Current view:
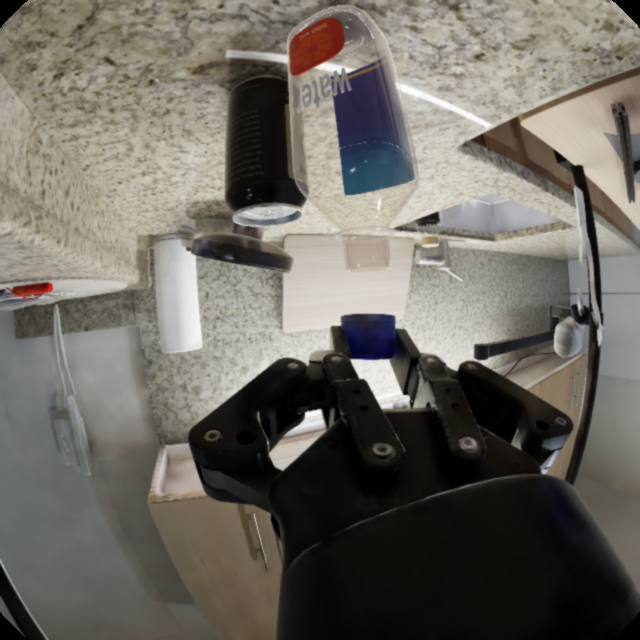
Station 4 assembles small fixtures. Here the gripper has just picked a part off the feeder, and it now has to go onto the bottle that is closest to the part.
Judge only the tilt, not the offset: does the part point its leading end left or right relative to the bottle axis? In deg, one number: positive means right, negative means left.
+4
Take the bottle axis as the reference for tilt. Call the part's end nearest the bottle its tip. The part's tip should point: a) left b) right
a
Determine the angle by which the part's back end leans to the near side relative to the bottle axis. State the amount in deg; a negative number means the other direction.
+10
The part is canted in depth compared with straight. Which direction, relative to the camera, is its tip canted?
Away from the camera
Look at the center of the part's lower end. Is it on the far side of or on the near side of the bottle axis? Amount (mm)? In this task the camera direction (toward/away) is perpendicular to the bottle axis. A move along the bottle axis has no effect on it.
Unclear from this view: somewhere between 1.0 mm to the far side and 26.0 mm to the far side. I'd look again from closer, or from another side.
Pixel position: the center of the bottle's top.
(368, 269)
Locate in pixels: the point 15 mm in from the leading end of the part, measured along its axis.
(368, 343)
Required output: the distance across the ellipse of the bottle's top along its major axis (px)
48
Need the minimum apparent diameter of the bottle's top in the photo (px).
4
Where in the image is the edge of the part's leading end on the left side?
(340, 316)
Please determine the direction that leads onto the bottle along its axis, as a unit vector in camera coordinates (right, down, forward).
[-0.08, -0.99, -0.07]
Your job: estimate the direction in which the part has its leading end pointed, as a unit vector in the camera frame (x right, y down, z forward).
[0.01, -1.00, 0.10]
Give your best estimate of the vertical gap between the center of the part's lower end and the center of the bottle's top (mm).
25.1
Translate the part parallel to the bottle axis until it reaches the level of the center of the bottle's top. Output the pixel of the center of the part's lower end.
(364, 271)
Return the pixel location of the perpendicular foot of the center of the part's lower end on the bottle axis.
(371, 317)
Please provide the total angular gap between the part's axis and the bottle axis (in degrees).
11
